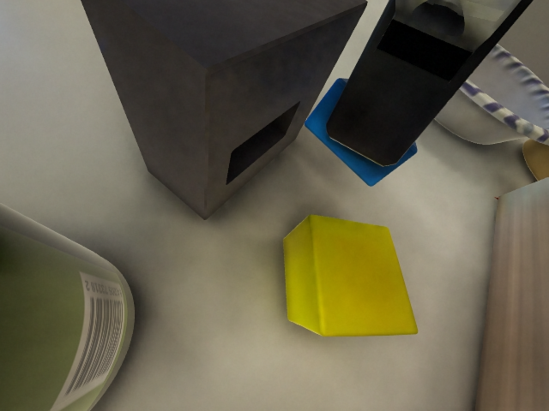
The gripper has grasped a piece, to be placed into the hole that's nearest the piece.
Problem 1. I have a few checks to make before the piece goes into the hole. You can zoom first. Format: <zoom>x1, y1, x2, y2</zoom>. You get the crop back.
<zoom>190, 0, 460, 270</zoom>
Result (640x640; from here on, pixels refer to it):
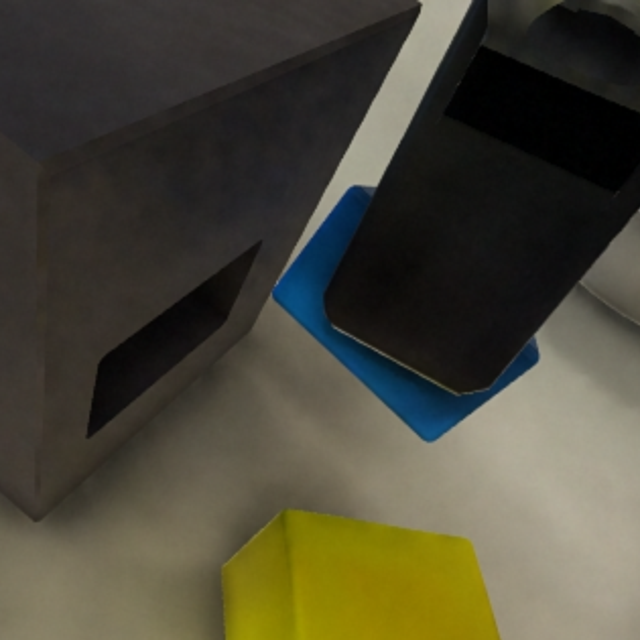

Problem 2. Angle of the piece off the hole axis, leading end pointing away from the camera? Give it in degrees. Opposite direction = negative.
-1

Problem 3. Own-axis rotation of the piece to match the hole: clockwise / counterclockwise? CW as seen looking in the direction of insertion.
counterclockwise

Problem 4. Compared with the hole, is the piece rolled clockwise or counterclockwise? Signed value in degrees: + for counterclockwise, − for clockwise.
-19

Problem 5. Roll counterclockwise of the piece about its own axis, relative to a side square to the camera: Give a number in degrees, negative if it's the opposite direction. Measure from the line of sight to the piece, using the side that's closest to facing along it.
11

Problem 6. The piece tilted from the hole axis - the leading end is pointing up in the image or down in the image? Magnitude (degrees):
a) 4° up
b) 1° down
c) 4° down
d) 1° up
a

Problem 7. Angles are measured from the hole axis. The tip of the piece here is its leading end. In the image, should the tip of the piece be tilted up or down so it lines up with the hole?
down

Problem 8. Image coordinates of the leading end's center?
(340, 233)

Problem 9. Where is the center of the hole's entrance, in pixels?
(176, 337)

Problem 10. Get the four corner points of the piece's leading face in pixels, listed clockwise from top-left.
(352, 180), (399, 183), (332, 265), (265, 296)

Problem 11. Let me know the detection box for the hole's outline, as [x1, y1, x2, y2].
[84, 235, 265, 442]

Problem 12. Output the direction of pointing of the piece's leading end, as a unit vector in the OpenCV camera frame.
[-0.72, -0.69, 0.02]

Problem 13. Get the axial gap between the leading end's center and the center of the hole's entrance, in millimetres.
9.4

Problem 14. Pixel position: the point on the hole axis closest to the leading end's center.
(223, 375)

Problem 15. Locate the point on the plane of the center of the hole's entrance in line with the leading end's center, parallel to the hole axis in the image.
(291, 195)
